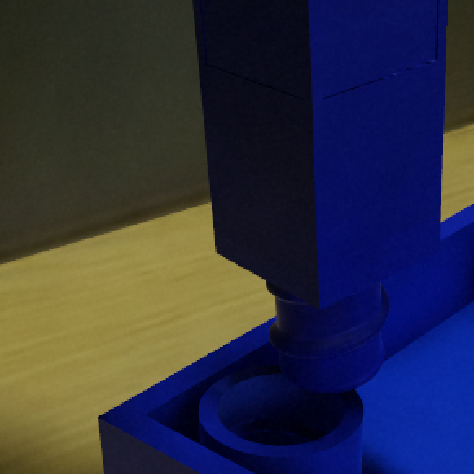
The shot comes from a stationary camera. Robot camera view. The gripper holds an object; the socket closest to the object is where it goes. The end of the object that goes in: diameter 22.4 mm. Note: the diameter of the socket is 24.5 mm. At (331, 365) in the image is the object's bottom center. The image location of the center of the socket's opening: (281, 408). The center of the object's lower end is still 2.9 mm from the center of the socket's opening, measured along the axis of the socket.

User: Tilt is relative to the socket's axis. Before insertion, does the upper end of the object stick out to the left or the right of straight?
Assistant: left

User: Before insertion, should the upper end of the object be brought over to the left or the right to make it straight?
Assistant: right

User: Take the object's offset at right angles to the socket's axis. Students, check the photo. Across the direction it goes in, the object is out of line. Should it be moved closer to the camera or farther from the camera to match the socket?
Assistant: Closer

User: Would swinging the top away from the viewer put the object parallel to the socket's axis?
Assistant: Yes

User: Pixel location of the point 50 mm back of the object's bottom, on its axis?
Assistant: (323, 124)

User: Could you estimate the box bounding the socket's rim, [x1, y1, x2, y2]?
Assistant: [217, 373, 345, 445]

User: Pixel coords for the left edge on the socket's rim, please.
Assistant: (216, 407)

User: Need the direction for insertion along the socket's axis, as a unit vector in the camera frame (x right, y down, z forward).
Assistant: [0.00, 0.85, 0.52]

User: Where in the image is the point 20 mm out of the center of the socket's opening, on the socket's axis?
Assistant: (281, 316)

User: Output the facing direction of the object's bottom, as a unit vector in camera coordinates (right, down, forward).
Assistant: [0.05, 0.84, 0.55]

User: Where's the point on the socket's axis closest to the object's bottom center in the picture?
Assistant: (281, 395)

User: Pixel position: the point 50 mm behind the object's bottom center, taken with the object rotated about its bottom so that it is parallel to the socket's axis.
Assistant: (337, 120)

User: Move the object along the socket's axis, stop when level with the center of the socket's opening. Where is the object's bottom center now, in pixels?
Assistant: (330, 377)
